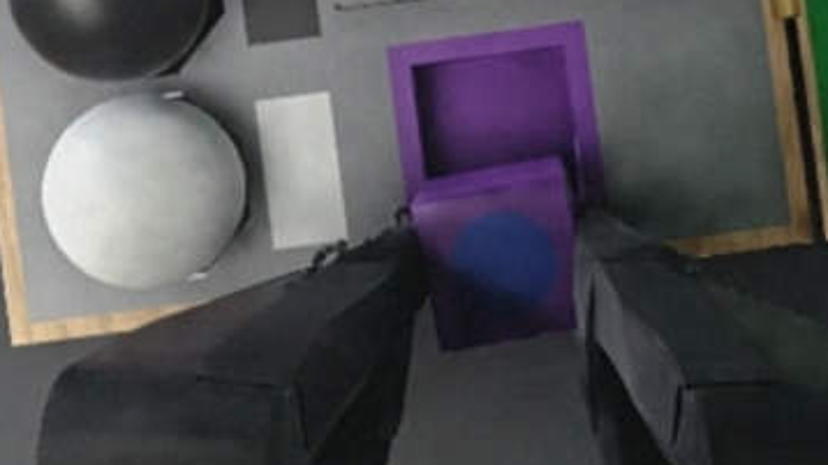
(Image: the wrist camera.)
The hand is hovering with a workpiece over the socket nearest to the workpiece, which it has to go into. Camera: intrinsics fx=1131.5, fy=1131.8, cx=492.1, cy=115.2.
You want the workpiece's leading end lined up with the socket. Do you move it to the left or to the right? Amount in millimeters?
1.2 mm left
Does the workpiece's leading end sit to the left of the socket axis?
No
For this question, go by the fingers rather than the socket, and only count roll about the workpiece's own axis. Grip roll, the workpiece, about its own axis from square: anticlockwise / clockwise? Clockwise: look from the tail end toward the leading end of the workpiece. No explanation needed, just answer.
Anticlockwise
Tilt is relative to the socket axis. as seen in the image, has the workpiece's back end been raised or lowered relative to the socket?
it's been lowered.
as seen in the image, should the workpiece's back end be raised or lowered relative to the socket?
it should be raised.
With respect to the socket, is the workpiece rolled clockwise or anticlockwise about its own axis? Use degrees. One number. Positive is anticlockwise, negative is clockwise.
4.3
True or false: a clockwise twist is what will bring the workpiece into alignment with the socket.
True
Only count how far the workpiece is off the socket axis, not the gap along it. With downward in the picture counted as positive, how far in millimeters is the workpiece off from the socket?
+16.2 mm
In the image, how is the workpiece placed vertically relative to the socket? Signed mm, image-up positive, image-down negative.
-16.2 mm
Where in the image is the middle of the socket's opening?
[496, 132]
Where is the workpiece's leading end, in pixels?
[504, 235]
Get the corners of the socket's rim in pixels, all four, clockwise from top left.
[409, 64], [566, 46], [584, 201], [427, 219]
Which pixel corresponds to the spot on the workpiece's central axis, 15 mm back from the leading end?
[503, 254]
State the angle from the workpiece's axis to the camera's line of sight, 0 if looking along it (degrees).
10.9
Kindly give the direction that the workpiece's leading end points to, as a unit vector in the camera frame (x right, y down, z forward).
[0.02, -0.09, 1.00]
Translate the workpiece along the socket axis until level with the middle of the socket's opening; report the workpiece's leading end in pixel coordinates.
[504, 234]
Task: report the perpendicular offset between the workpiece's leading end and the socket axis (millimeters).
16.3
